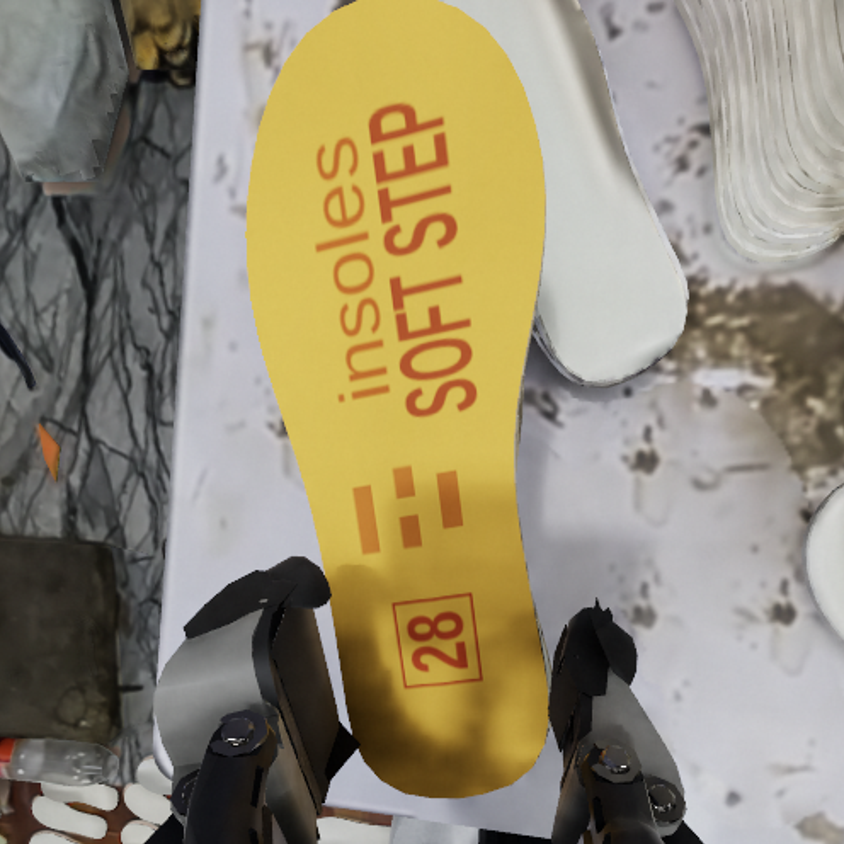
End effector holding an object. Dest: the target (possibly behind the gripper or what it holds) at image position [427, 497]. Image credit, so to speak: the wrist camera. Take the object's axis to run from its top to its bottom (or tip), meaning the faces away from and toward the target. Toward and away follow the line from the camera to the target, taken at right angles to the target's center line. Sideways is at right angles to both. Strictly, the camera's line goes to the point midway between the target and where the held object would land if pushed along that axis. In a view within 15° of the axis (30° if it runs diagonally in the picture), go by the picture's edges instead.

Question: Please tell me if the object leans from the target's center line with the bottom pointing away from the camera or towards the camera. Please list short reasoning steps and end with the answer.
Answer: Bottom at (402, 443)
10 mm back along its center line: (392, 431)
If it were straight, that would be at (395, 428)
The difference has a component of 1.1 px towards the camera
At about 4.14 px/mm, that's 1.1 / 4.14 = 0.3 mm
Its top leans asin(0.3 / 10) = 2° that way, so its bottom points away from the camera
Answer: Away

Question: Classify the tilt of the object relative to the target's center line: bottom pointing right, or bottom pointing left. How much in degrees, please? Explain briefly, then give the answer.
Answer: Bottom at (402, 443)
10 mm back along its center line: (392, 431)
If it were straight, that would be at (395, 428)
The difference has a component of 3.9 px left
At about 4.1 px/mm, that's 3.9 / 4.1 = 1.0 mm
Its top leans asin(1.0 / 10) = 6° that way, so its bottom points right
Answer: Right, 6°

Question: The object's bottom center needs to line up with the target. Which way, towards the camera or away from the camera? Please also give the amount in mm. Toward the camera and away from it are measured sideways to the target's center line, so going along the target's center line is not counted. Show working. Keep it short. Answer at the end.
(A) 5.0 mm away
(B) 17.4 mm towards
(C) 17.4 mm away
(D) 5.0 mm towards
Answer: Bottom at (402, 443), target at (427, 497)
Gap along the axis ≈ 39.0 mm
Pushed straight on, it lands at (422, 482)
Its miss has a component of 14.8 px away from the camera
Scale that way ≈ 2.94 px/mm
Offset = 14.8 / 2.94 = 5.0 mm
Answer: D
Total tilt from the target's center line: 6°
